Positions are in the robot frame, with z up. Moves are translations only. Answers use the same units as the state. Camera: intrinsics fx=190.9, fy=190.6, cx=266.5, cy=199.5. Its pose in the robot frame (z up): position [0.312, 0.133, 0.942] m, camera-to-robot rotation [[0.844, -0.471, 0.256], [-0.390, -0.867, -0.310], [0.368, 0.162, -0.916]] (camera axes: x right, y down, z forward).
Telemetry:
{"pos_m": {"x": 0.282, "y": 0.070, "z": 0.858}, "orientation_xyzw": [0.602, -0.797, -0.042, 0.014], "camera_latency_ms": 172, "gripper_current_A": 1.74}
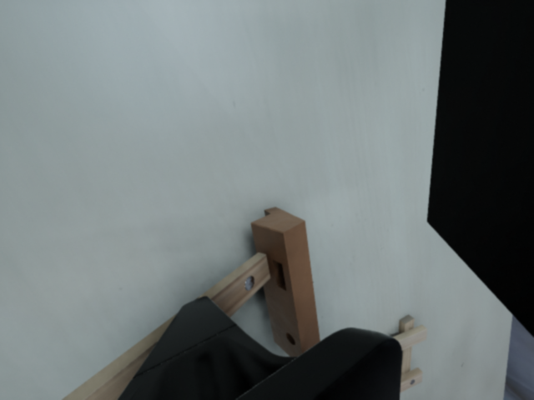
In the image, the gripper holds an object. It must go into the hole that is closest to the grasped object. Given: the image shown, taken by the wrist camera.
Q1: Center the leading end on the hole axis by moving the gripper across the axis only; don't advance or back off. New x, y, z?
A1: {"x": 0.285, "y": 0.065, "z": 0.869}
